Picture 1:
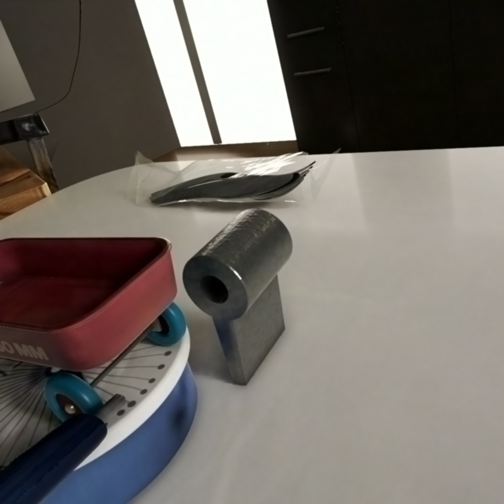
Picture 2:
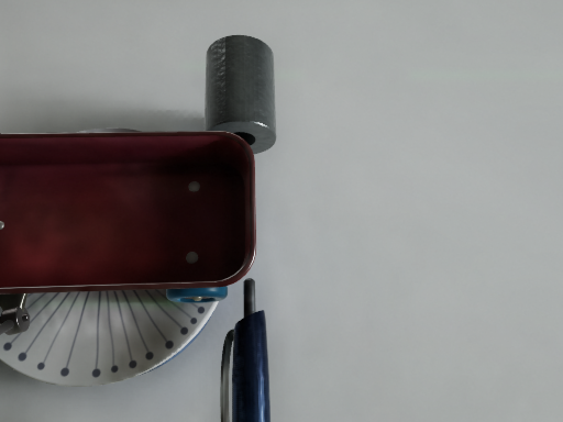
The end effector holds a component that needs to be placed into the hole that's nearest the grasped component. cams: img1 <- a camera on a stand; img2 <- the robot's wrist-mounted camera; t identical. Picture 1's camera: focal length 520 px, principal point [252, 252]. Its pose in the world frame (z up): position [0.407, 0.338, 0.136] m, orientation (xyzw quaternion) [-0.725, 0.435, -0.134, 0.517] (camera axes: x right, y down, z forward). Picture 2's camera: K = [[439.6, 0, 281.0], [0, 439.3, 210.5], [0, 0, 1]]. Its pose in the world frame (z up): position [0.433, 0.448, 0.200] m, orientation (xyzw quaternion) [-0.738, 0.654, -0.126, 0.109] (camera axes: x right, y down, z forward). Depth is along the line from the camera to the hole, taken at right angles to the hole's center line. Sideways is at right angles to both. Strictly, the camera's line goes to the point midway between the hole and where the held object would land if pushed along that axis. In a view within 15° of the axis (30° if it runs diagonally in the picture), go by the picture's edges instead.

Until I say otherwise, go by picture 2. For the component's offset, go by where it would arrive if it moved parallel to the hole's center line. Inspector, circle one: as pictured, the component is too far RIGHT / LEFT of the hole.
Right

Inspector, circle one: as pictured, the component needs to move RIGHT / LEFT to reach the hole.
Left

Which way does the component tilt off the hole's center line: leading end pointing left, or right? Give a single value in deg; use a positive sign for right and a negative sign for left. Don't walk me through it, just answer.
-0.2

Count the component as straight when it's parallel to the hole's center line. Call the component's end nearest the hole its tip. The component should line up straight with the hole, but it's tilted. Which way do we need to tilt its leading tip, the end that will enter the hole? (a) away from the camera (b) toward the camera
b

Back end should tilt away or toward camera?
away
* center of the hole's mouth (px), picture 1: [214, 289]
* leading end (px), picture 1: [122, 397]
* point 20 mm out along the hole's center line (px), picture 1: [183, 322]
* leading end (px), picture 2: [249, 278]
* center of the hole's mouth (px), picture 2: [240, 139]
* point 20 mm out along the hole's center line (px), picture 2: [240, 187]
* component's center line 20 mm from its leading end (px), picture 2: [250, 337]
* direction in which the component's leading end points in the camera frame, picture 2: [-0.05, -0.89, 0.45]
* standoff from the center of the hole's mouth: 54.3 mm
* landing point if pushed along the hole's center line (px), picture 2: [247, 140]
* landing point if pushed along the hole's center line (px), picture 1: [220, 290]

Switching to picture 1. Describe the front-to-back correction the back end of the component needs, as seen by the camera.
Leaning away from the camera

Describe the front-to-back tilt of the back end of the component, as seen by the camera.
Leaning toward the camera
